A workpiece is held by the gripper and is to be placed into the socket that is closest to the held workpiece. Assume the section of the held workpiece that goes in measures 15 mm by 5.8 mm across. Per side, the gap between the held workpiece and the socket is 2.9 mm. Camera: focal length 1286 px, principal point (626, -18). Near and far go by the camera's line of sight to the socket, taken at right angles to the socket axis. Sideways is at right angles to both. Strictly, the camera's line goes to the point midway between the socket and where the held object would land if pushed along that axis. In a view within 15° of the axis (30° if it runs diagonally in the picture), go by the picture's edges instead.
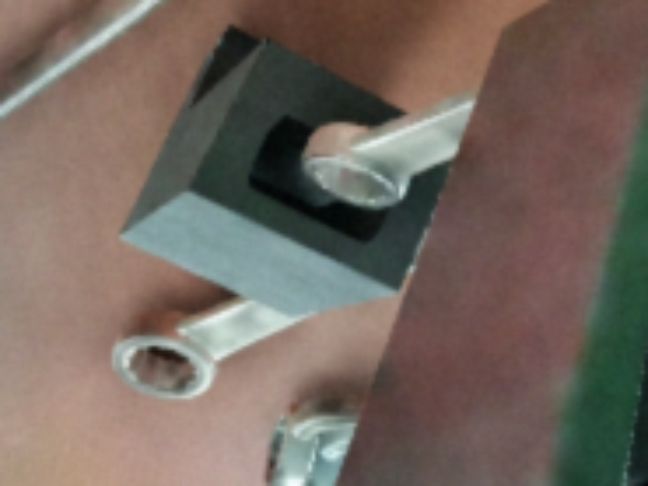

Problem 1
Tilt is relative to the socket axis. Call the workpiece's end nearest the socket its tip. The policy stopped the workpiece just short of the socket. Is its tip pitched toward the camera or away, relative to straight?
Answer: Its tip is pitched toward the camera.
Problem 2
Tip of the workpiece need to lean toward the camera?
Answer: No
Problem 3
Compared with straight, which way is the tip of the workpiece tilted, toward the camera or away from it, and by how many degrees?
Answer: Toward the camera, 13°
